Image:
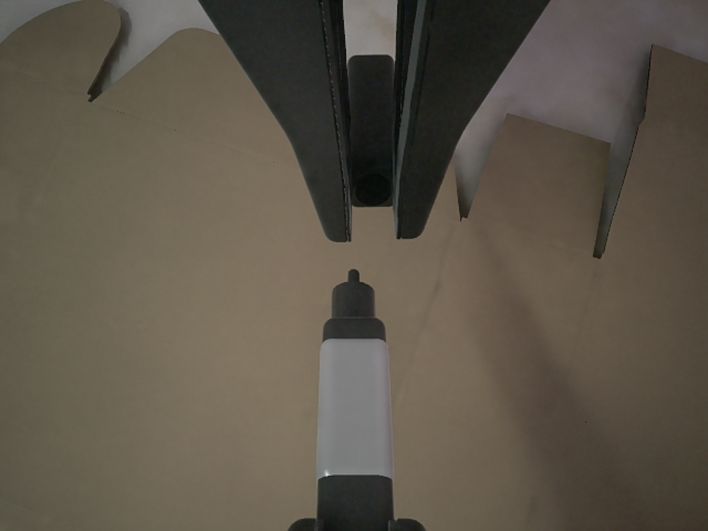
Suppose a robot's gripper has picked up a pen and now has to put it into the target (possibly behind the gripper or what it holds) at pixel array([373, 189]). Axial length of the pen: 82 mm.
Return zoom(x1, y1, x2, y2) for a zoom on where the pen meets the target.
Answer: zoom(190, 130, 510, 450)
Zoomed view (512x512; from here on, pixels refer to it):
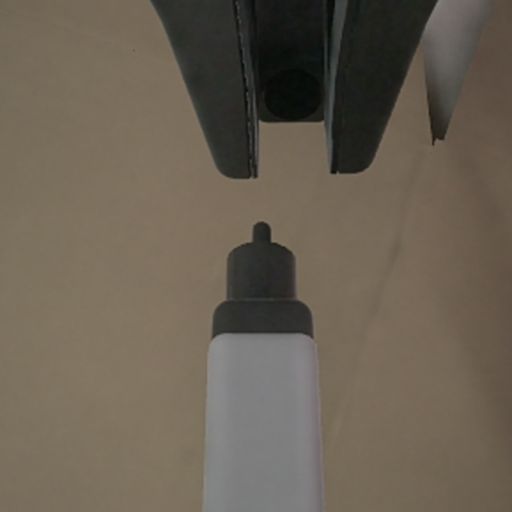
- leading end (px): (261, 223)
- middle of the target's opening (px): (292, 94)
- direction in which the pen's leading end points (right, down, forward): [-0.01, -0.77, 0.64]
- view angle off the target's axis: 50°
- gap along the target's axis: 2.02 cm
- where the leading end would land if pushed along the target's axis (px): (261, 109)

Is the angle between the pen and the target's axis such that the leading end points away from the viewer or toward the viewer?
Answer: away

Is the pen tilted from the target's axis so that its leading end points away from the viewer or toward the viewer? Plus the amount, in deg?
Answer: 7° away

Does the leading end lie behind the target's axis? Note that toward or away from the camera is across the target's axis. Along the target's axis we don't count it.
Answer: yes

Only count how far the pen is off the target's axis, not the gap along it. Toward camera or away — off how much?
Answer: 3.5 mm away from the camera.
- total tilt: 7°
